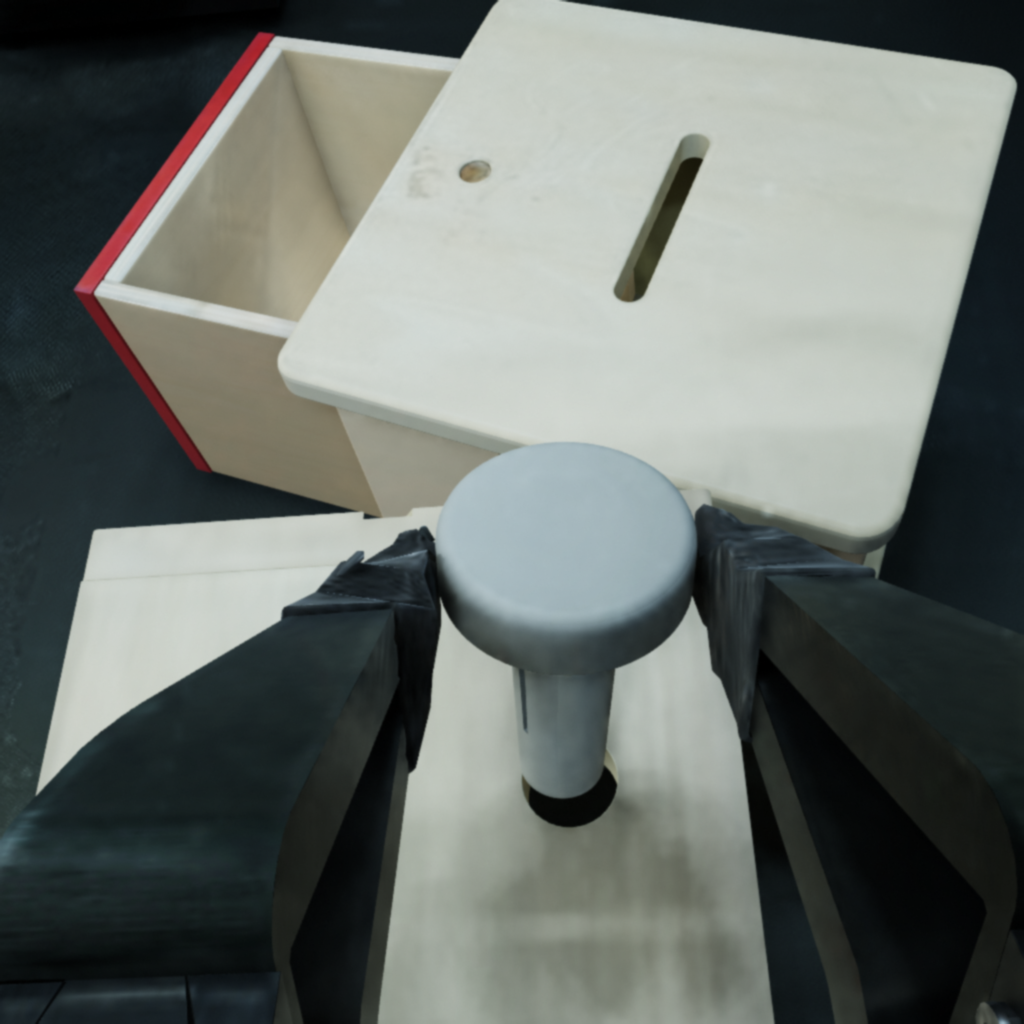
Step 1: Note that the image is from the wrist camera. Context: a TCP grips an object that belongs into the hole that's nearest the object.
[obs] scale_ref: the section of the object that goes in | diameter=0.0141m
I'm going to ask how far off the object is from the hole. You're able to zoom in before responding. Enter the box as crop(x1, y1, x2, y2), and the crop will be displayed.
crop(450, 510, 880, 940)
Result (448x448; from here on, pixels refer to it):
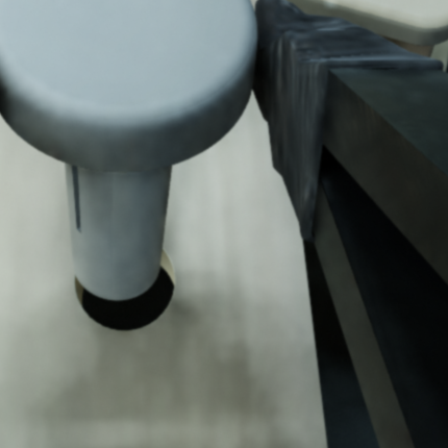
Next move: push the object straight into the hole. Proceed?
Not yet. Swing the object's back end 7.8° left and 13.5° towards the camera, pivoting on its bottom. Then guide it straight in.
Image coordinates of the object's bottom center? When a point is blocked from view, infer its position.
(116, 262)
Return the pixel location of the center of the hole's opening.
(124, 280)
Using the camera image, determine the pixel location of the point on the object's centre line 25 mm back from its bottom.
(118, 165)
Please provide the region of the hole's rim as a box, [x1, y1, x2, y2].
[75, 232, 174, 330]
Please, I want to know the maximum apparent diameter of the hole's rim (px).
100
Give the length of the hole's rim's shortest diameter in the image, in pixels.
97
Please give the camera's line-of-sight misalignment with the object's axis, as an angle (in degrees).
32.3
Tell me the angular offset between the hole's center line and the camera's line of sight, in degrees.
17.1
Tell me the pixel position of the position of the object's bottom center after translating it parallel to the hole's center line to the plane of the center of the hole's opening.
(121, 282)
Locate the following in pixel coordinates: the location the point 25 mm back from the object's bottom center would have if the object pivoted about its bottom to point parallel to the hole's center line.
(103, 206)
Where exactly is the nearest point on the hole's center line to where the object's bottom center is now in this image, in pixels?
(120, 260)
